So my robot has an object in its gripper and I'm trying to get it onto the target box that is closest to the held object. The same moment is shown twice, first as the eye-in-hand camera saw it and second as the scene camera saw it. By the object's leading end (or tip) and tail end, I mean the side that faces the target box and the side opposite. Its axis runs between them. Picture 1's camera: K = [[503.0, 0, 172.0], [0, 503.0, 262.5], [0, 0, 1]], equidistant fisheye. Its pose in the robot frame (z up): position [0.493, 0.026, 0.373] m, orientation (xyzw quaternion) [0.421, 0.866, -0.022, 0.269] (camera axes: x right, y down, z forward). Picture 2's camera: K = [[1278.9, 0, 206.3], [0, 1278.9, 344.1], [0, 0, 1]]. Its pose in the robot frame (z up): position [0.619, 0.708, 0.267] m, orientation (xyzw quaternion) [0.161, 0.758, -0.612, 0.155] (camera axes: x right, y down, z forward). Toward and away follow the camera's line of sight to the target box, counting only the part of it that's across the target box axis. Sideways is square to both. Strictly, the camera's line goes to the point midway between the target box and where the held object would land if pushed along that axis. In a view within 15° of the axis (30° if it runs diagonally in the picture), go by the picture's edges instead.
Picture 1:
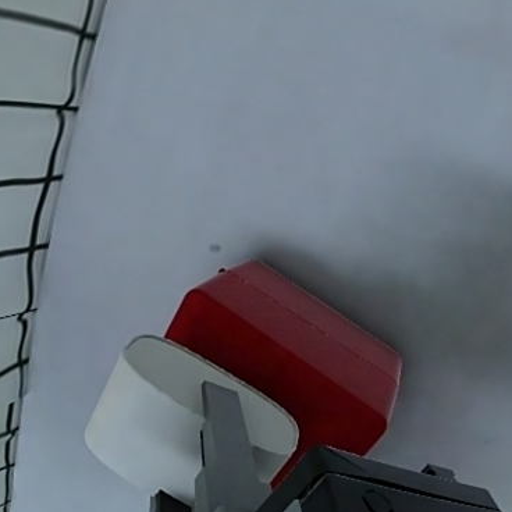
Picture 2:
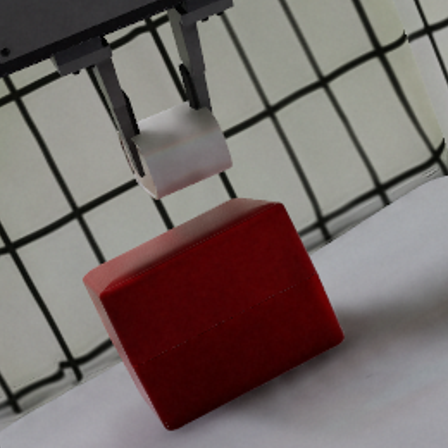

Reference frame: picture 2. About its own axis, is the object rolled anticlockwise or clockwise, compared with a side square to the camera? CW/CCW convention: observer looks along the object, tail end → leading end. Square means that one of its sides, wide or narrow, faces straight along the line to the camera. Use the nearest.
anticlockwise
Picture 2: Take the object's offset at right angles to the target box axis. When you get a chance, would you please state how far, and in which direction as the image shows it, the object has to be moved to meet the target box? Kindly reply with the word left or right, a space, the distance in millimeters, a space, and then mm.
left 19 mm
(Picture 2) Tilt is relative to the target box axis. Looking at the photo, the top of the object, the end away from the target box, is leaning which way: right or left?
right
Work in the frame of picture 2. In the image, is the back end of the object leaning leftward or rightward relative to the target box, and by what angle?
Rightward, 4.8°
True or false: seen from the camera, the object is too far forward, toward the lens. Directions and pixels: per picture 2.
False
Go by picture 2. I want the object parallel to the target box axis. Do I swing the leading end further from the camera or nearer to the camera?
nearer
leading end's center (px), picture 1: [202, 410]
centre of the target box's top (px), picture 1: [230, 439]
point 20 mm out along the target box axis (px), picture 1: [211, 461]
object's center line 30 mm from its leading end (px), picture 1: [179, 451]
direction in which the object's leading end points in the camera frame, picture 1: [0.32, -0.22, 0.92]
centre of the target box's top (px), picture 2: [173, 236]
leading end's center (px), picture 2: [185, 179]
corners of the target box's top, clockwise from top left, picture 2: [92, 266], [228, 198], [262, 202], [109, 280]
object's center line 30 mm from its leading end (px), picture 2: [165, 127]
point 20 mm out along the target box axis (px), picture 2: [156, 202]
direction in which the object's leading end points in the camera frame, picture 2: [0.34, 0.87, 0.35]
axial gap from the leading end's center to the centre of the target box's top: 23 mm
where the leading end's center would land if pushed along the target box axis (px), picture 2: [203, 217]
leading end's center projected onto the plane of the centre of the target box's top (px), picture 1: [224, 388]
